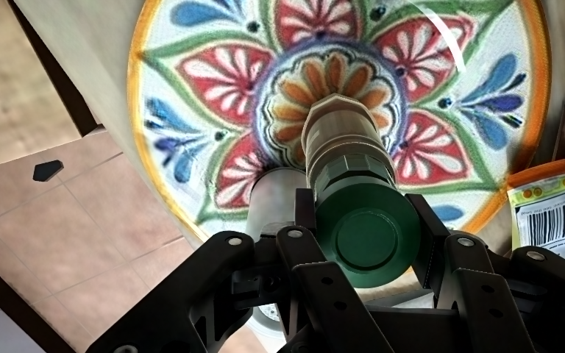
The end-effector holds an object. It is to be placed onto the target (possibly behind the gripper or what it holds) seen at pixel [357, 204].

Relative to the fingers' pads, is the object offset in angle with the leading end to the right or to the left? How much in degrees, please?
Right, 2 degrees
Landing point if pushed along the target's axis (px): (356, 214)
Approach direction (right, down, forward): [0.04, -0.43, 0.90]
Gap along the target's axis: 7 mm
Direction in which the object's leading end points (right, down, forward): [0.04, -0.22, 0.97]
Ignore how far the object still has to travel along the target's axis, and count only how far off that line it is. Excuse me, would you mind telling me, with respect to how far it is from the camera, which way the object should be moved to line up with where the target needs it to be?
Nearer the camera
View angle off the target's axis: 31 degrees
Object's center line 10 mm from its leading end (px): (362, 233)
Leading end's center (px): (359, 224)
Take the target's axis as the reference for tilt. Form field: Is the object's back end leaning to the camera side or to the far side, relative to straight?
The back end leans 12° to the camera side.
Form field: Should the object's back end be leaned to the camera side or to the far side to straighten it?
The back end should be leaned 12° to the far side.
